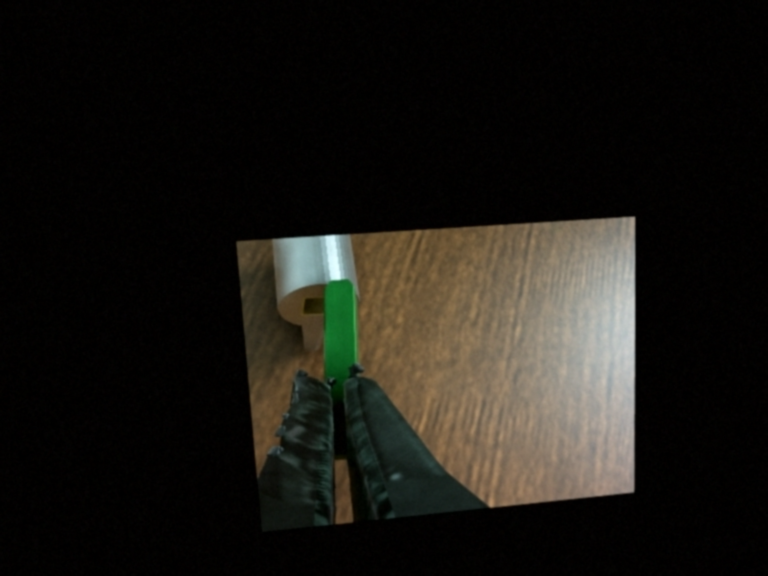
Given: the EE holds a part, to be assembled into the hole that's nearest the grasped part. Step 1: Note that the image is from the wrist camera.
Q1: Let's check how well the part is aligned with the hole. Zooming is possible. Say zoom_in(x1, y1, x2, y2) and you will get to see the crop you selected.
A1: zoom_in(210, 180, 470, 440)
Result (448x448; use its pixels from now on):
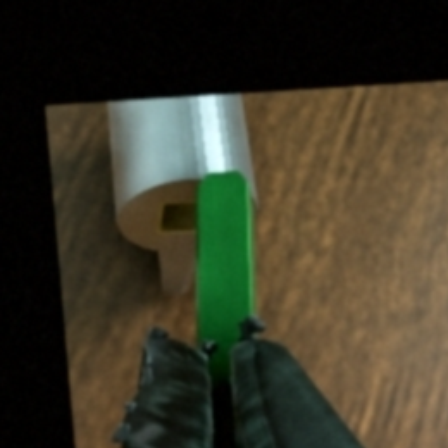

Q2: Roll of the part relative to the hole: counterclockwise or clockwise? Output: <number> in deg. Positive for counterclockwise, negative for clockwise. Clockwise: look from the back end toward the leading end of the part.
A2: +14.2

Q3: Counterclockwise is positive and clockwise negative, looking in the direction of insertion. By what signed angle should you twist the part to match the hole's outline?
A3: -14.2°

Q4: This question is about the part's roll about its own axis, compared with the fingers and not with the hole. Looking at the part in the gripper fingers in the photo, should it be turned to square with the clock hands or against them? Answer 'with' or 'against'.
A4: with

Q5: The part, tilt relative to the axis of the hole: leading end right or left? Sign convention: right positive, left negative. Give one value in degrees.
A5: +5.6

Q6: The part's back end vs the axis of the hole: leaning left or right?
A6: Left

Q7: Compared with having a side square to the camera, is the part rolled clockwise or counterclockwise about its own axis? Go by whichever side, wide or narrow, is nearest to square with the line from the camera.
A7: Counterclockwise

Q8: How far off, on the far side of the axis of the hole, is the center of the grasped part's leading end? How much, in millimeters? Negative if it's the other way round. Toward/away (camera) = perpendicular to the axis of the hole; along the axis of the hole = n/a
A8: -13.1

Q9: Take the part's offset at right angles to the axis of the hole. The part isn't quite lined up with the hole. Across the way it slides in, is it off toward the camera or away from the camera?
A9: toward

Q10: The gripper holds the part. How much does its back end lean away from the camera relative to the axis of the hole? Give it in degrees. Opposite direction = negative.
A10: +0.1

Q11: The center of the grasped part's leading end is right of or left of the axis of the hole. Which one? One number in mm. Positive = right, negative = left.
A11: +5.1

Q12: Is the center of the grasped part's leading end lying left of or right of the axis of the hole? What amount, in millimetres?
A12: Right, 5.1 mm

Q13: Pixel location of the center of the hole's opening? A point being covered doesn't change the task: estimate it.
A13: [188, 217]

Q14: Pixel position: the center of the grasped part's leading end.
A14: [225, 178]

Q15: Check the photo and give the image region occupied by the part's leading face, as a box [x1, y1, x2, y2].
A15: [200, 165, 249, 191]

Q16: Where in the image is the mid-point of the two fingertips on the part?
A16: [225, 380]

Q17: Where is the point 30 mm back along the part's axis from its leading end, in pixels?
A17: [229, 420]

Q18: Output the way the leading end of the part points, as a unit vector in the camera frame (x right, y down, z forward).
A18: [-0.05, -0.84, 0.53]

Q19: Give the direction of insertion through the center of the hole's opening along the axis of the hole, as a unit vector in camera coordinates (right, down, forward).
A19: [-0.15, -0.83, 0.53]

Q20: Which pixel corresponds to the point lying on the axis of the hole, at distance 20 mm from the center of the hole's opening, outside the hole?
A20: [204, 358]

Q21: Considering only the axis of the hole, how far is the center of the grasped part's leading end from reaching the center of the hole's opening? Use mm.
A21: 3.3 mm

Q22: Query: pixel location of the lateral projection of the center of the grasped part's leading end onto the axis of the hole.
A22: [190, 239]

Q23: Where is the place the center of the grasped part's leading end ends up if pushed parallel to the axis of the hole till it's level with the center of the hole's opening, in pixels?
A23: [221, 155]
